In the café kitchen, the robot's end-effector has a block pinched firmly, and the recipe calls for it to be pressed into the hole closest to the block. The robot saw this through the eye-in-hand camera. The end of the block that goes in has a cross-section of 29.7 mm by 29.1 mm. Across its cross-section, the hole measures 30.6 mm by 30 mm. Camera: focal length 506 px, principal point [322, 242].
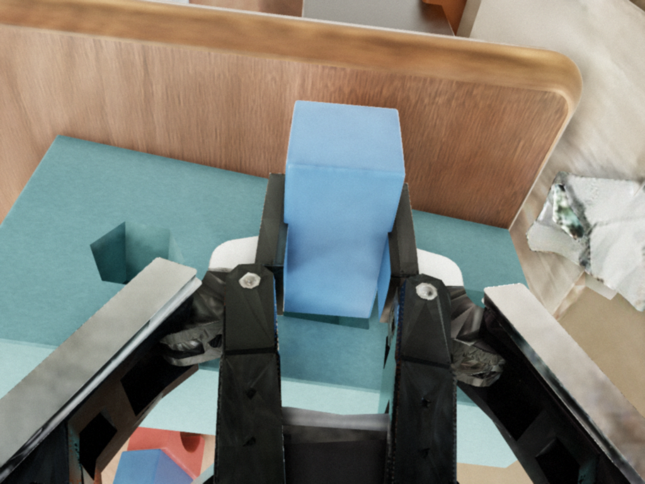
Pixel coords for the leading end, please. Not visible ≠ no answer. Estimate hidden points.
[327, 280]

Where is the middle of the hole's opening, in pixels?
[325, 286]

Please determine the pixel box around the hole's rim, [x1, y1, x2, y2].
[280, 246, 369, 329]

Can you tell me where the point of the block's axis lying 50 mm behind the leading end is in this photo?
[341, 164]

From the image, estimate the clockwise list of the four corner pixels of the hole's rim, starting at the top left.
[286, 246], [364, 260], [369, 329], [280, 315]

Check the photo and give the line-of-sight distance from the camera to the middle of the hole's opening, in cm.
17.6 cm

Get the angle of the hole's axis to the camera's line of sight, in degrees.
41 degrees

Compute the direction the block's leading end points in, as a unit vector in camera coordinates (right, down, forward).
[-0.07, 0.69, 0.72]

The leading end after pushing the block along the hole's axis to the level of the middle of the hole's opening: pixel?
[324, 286]

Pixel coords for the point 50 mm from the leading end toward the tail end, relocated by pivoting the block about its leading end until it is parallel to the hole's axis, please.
[376, 169]

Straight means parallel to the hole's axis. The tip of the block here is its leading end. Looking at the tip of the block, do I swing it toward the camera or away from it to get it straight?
Toward

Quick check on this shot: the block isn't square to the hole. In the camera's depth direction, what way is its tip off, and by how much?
Away from the camera, 4°

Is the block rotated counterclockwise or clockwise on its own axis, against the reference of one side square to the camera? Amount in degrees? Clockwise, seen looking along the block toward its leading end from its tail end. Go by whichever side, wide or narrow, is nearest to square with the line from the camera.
Counterclockwise, 3 degrees

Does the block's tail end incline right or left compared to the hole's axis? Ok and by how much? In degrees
Left, 10 degrees

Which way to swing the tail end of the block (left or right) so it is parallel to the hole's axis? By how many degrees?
Right, 10 degrees

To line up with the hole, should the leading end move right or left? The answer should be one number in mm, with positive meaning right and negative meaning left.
0.3
